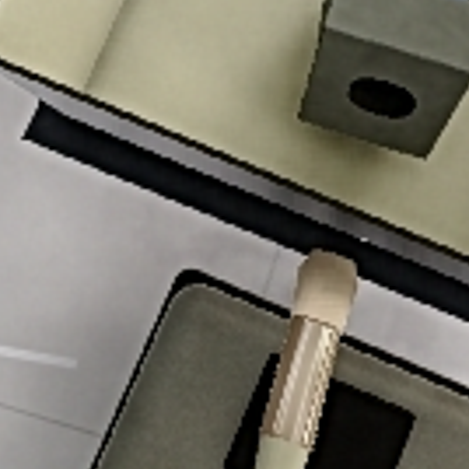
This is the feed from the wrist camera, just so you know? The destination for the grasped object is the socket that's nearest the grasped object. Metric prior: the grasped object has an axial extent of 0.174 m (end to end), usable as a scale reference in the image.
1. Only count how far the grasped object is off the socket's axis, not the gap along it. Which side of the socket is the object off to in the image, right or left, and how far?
Left, 2.1 mm

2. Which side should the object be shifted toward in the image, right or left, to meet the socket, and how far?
Right, 2.1 mm

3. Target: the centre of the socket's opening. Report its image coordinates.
(381, 98)

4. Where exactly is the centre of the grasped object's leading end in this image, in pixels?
(333, 258)

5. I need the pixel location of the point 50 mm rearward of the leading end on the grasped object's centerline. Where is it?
(283, 450)

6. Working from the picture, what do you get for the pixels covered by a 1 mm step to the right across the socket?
3.1

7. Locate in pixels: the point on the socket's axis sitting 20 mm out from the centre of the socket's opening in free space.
(369, 145)

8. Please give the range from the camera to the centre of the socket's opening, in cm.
21.6 cm

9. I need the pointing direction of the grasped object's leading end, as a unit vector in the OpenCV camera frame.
[0.28, -0.74, 0.61]

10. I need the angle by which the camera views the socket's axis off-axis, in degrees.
46°

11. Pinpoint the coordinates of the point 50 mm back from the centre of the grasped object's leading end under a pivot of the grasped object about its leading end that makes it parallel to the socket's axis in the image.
(283, 452)

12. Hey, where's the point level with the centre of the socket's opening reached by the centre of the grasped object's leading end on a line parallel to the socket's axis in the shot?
(375, 93)

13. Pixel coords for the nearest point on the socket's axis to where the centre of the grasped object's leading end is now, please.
(340, 263)
